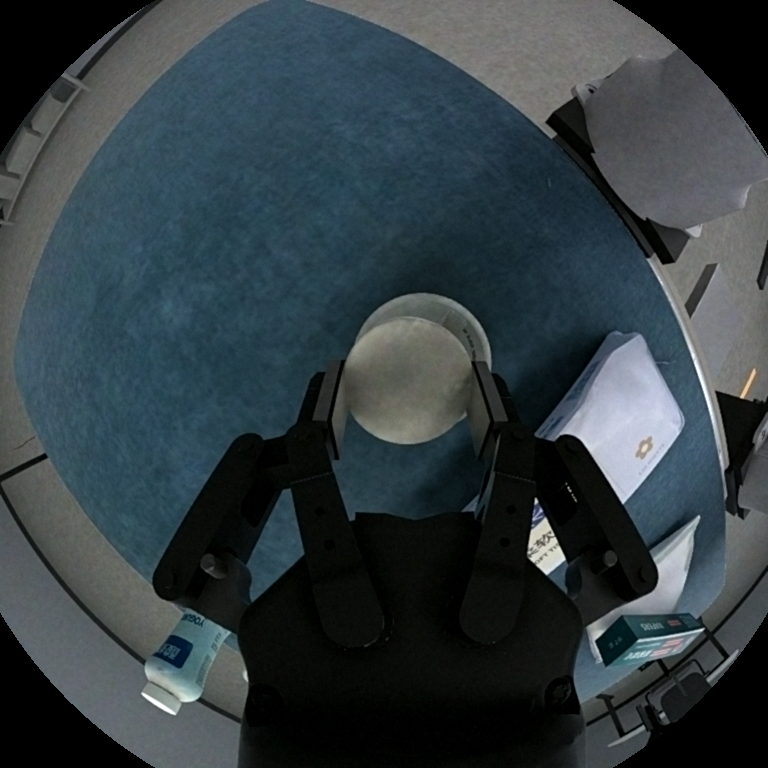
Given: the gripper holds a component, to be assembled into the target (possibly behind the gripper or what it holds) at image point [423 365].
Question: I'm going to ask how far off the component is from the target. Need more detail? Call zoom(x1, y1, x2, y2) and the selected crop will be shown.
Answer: zoom(220, 290, 530, 600)
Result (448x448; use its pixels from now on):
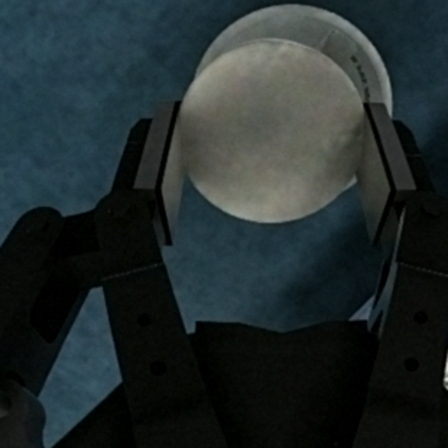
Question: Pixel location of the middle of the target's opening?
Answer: (293, 108)
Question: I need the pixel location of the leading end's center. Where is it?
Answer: (269, 120)
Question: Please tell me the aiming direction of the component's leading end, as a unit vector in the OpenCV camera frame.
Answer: [0.03, -0.29, 0.96]
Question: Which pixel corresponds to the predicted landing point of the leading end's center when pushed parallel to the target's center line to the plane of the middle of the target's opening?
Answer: (268, 114)
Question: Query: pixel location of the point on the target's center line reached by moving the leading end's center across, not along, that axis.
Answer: (297, 113)
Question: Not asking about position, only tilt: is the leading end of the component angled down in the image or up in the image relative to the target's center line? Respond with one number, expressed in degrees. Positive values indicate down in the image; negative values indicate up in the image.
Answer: -7
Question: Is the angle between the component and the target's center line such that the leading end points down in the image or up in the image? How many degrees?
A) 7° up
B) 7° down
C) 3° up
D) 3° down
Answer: A
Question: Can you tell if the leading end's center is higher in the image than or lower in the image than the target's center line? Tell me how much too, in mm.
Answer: Lower, 2.2 mm
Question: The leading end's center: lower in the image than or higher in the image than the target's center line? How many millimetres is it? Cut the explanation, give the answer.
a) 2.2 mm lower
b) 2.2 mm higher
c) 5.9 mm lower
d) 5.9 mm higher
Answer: a
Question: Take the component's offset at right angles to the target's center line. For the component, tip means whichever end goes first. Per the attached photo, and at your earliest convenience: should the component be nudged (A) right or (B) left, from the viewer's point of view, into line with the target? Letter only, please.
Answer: A
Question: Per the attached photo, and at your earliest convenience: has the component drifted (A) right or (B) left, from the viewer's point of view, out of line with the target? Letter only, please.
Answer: B
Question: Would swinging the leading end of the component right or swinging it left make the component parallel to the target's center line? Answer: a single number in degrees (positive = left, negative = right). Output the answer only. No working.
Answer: -1
